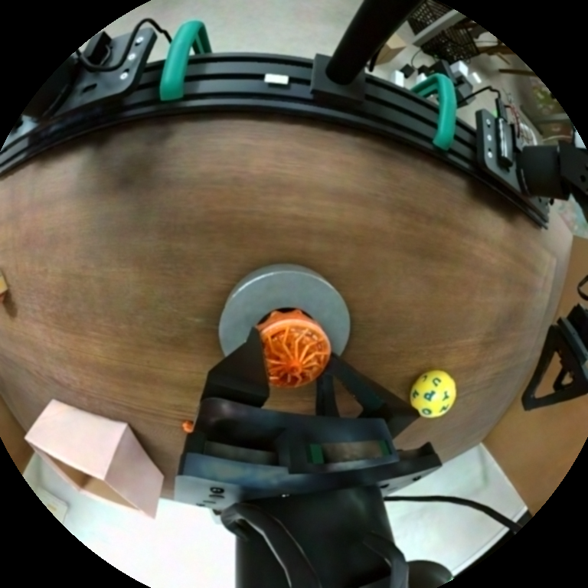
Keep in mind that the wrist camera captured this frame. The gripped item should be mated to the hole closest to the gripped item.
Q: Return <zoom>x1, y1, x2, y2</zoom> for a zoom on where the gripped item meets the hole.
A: <zoom>200, 230, 370, 400</zoom>
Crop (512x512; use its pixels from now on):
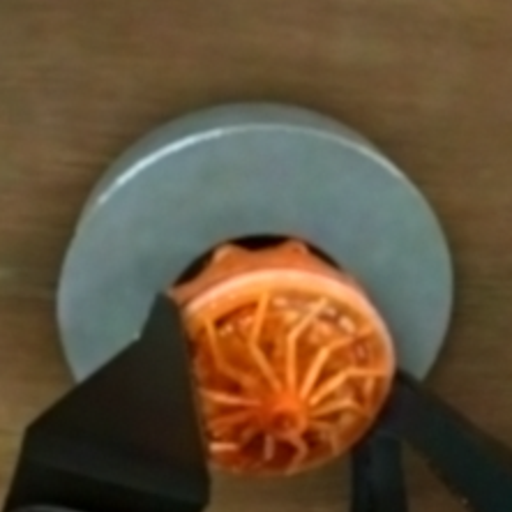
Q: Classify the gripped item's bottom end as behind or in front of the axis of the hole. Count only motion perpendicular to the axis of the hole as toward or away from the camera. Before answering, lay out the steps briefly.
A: Leading end at (262, 331), hole at (261, 323)
Gap along the axis ≈ 19.3 mm
Pushed straight in, it lands at (254, 294)
Its miss has a component of 30.2 px toward the viewer
Scale that way ≈ 3.21 px/mm
Offset = 30.2 / 3.21 = 9.4 mm
=> in front
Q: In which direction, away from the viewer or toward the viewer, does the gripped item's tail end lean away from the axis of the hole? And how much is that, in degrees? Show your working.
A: Leading end at (262, 331)
30 mm back along its center line: (280, 405)
If it were straight, that would be at (280, 407)
The difference has a component of 2.4 px toward the viewer
At about 3.8 px/mm, that's 2.4 / 3.8 = 0.6 mm
Its tail end leans asin(0.6 / 30) = 1° that way, so its leading end points away from the viewer
=> 1° toward
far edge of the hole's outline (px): (278, 398)
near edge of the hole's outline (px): (241, 236)
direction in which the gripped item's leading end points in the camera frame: [-0.15, -0.32, 0.94]
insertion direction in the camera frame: [-0.15, -0.34, 0.93]
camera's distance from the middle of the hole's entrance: 18.5 cm
